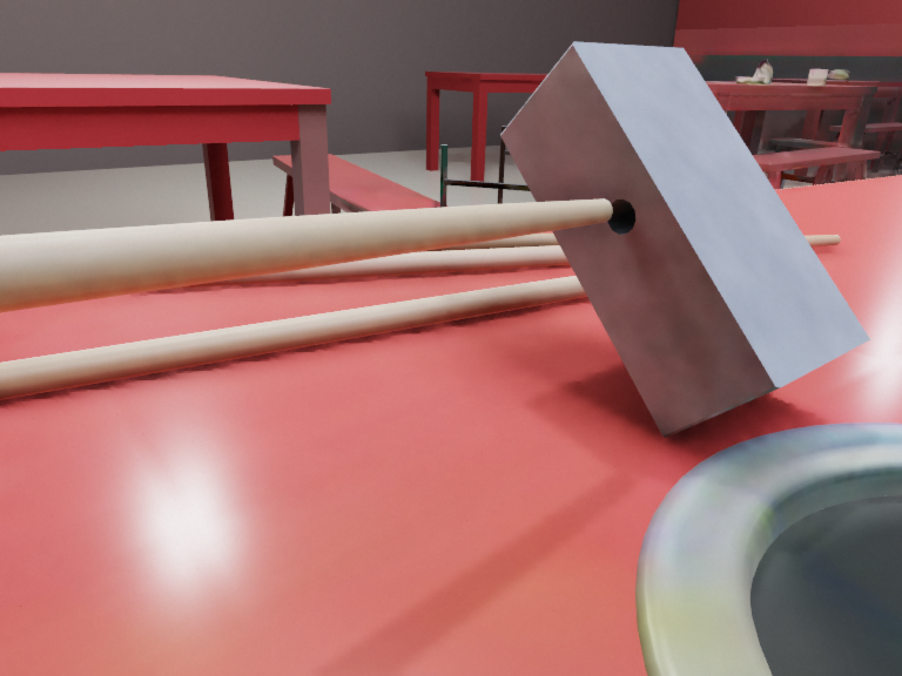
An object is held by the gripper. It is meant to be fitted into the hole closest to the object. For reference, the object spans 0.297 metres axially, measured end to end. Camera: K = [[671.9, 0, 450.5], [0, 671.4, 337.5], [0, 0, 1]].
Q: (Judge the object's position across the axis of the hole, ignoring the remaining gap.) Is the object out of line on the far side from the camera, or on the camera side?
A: On the camera side, 1 mm.
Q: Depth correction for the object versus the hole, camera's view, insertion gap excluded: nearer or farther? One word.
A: farther
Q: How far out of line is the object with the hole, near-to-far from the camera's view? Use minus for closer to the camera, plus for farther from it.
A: -1 mm
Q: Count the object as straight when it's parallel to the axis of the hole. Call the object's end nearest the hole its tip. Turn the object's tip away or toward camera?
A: toward
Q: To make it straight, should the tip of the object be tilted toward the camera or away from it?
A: The tip should be tilted 5° toward the camera.
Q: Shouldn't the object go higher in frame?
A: No
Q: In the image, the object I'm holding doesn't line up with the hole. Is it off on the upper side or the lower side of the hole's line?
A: upper
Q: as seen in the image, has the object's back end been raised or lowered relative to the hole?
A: it's been raised.
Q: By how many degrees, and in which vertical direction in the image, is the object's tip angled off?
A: 2° down
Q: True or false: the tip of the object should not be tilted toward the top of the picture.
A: False
